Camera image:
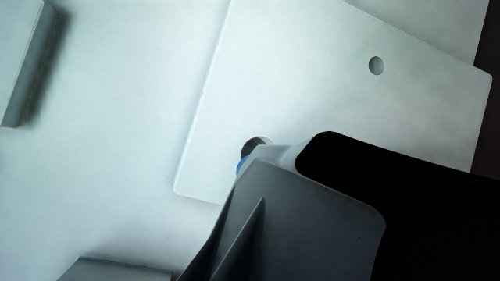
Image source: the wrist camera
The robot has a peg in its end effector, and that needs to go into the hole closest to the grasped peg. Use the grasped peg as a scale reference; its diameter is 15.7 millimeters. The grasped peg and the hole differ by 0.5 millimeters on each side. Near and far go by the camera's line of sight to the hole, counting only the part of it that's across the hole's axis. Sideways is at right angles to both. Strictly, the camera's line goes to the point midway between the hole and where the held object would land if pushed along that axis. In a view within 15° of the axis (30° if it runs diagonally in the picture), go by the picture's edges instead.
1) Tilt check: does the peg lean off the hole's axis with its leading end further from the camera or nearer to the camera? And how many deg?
0 degrees
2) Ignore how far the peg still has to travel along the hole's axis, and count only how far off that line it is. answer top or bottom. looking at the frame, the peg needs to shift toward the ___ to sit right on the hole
top
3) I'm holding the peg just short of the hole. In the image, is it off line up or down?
down
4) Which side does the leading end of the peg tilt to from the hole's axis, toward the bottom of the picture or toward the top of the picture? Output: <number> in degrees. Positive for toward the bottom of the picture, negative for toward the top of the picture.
4
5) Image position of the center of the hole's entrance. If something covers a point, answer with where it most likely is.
(260, 155)
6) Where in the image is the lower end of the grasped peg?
(254, 172)
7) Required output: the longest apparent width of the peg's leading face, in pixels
37
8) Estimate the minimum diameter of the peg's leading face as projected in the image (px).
35
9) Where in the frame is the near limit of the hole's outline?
(242, 147)
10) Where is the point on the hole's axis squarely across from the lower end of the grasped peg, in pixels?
(260, 156)
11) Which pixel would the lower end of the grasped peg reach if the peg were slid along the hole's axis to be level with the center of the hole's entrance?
(253, 171)
